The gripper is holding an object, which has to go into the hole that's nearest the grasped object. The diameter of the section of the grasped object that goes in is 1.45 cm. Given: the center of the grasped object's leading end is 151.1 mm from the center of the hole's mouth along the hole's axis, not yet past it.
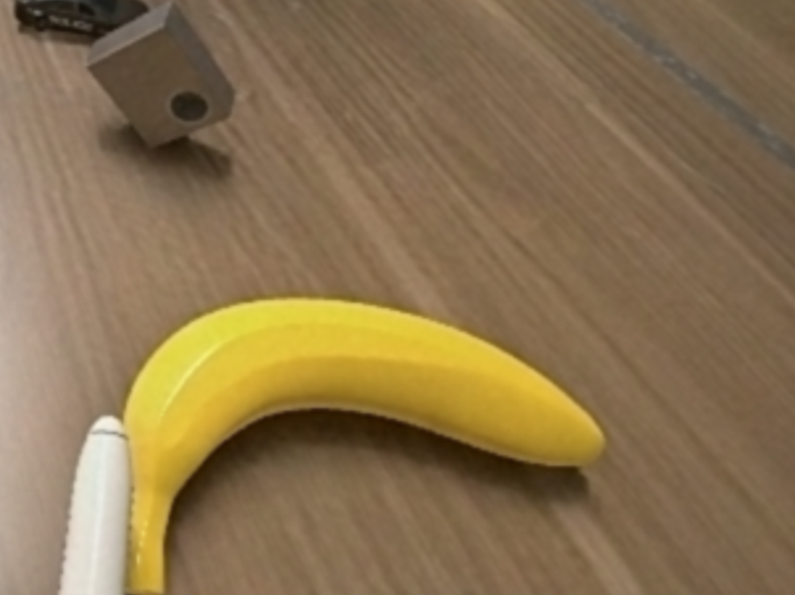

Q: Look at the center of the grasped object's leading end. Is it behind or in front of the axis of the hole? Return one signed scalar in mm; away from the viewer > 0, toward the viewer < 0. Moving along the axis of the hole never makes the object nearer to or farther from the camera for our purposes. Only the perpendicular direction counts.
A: -14.4
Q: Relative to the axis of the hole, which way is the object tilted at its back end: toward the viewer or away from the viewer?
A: Away
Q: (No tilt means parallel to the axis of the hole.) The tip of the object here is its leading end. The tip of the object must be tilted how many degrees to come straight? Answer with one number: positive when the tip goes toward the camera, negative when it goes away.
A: -3°
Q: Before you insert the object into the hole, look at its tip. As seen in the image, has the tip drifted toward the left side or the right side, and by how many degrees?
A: The left side, 10 degrees
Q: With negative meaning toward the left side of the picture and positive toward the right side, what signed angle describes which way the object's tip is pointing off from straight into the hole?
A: -10°
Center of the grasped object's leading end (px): (110, 416)
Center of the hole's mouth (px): (188, 107)
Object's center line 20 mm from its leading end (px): (103, 490)
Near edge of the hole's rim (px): (192, 92)
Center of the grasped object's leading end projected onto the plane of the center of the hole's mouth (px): (203, 82)
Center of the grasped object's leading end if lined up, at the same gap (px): (94, 432)
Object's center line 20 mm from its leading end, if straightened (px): (90, 486)
